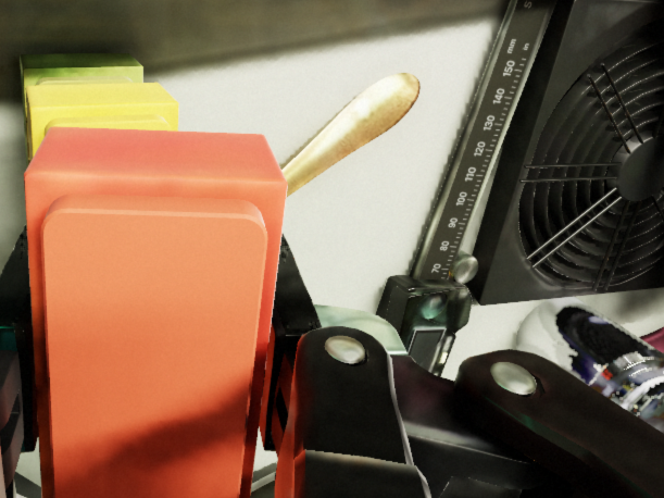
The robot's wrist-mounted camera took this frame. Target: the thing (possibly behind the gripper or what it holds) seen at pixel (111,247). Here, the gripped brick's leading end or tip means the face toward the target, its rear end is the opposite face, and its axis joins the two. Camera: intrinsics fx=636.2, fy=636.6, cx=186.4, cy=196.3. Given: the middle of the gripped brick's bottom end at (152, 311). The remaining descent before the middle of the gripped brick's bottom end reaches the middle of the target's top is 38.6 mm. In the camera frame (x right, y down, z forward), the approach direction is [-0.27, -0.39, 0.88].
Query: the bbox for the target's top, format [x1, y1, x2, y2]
[43, 118, 174, 362]

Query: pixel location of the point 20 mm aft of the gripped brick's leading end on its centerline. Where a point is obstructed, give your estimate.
(149, 393)

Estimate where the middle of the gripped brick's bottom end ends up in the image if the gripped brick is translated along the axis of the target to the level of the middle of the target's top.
(114, 215)

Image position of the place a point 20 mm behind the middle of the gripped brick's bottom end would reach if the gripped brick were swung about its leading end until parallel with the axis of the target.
(183, 390)

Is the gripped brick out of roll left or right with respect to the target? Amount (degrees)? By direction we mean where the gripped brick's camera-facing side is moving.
0°

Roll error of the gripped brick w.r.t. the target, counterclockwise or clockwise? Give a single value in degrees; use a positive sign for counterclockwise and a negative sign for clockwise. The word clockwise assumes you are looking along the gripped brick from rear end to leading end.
0

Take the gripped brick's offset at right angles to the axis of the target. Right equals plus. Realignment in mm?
-3 mm

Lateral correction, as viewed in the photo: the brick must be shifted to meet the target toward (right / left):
Left

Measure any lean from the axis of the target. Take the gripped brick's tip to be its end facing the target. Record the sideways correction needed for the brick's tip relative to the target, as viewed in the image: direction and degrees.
Left, 13°

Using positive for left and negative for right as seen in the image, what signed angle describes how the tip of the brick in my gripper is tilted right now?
-13°

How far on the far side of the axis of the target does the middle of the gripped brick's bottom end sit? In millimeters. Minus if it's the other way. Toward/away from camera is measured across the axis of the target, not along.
-7

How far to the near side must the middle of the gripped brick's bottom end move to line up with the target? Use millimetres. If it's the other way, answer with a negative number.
-7

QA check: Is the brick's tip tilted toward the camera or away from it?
The tip is tilted 4° away from the camera.

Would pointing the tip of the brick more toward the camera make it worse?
No
